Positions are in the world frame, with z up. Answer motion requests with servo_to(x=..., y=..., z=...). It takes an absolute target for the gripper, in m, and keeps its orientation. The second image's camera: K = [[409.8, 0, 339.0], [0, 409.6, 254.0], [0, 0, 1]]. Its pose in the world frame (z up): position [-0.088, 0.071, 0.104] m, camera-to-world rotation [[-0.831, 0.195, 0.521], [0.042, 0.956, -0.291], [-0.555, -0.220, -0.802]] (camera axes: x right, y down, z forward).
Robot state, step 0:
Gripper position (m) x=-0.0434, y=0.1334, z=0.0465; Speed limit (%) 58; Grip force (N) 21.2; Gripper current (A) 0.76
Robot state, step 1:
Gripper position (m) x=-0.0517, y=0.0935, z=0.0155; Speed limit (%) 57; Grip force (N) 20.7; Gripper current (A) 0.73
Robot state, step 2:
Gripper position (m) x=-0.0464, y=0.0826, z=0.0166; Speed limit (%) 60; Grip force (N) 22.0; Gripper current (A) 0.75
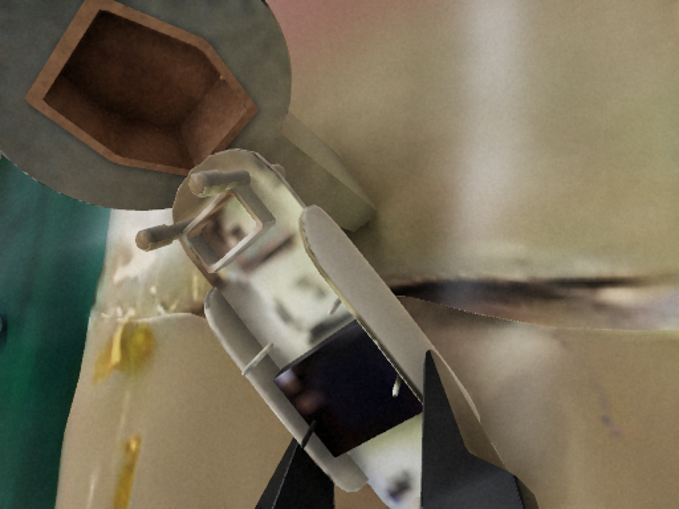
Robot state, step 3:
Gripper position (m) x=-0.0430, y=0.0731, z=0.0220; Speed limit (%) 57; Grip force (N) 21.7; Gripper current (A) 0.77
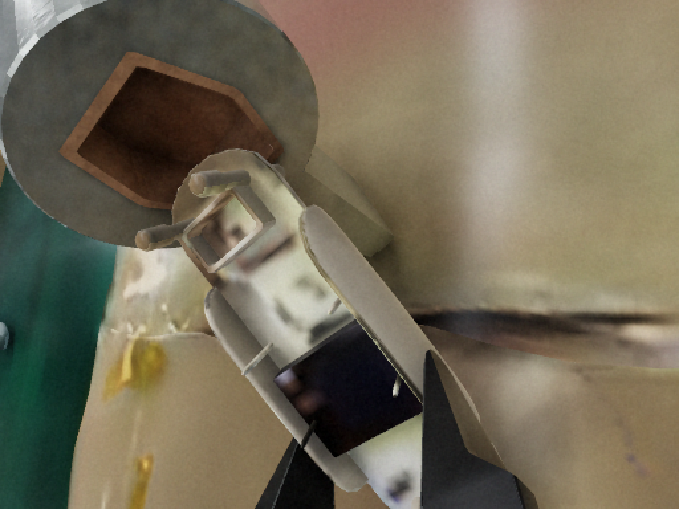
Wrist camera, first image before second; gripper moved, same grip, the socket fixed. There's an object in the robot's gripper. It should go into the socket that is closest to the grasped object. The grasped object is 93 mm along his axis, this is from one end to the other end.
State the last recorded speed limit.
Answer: 57%
